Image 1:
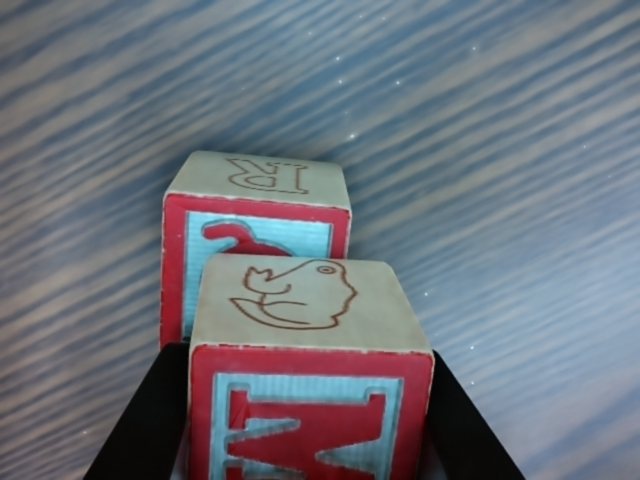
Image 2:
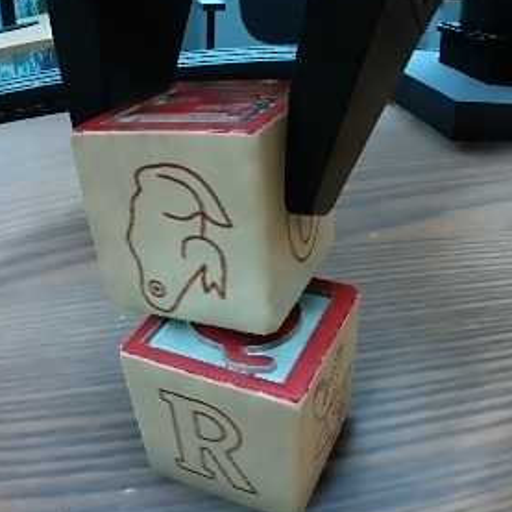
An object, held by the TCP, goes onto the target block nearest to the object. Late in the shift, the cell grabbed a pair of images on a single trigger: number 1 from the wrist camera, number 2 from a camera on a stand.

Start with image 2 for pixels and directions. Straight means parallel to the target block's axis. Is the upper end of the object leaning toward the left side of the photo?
Yes

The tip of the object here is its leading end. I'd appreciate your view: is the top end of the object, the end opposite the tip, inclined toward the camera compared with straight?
No

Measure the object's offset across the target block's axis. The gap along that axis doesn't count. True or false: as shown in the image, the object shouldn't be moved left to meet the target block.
True

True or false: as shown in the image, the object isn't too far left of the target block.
False

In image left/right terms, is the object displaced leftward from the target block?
Yes

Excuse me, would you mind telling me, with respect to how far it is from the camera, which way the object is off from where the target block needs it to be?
Too far from the camera

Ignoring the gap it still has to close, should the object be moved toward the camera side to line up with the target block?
Yes
